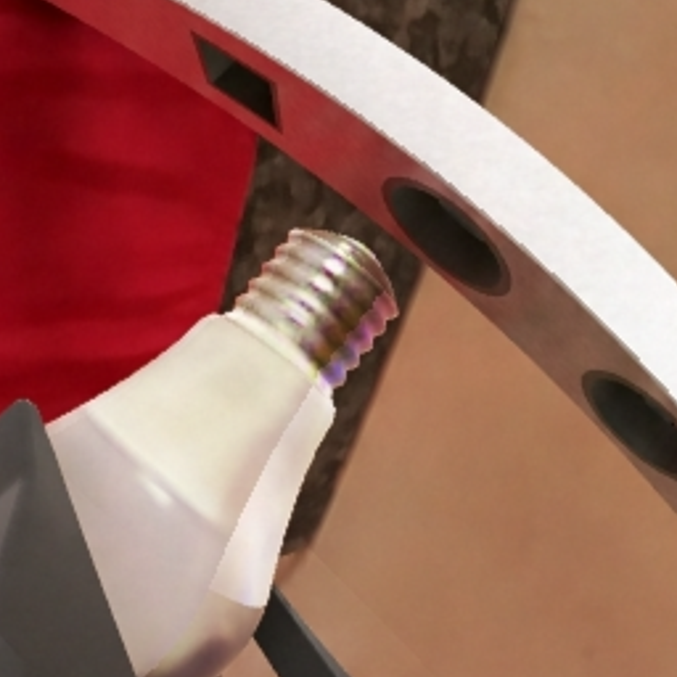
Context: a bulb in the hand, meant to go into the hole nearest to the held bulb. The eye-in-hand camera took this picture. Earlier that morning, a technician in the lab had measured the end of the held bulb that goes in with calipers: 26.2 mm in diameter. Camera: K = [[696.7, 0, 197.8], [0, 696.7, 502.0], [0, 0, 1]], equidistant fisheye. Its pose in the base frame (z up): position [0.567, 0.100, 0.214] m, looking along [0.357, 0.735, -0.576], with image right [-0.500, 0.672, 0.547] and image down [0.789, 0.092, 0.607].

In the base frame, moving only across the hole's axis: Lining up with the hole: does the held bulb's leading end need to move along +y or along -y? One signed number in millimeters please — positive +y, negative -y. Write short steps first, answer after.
Move right ≈ 10.5 mm, along [0.16, 0.58, 0.80]
Move farther from the camera ≈ 1.8 mm, along [0.22, 0.77, -0.61]
y: 10.5 × 0.58 + 1.8 × 0.77 = 7.5 mm
Answer: 7.5
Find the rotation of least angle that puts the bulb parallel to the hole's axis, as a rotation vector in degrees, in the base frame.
[1, 3, -2]
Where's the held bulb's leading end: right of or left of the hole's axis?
Left
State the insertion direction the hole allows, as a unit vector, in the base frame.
[-0.96, 0.27, 0.00]
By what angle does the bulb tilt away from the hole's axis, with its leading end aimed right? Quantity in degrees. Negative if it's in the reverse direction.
-4
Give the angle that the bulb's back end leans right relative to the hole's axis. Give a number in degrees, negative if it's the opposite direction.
4
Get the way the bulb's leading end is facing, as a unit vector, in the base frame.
[-0.97, 0.23, -0.06]
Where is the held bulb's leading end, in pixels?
(361, 251)
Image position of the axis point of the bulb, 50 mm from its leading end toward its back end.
(203, 451)
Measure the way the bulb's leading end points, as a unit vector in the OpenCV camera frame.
[0.61, -0.78, -0.14]
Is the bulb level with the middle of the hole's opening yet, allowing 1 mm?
No
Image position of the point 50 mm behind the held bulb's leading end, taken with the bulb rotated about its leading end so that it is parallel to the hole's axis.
(190, 440)
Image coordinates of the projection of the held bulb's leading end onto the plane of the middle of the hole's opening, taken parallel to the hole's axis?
(408, 200)
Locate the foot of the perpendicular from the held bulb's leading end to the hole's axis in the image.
(399, 289)
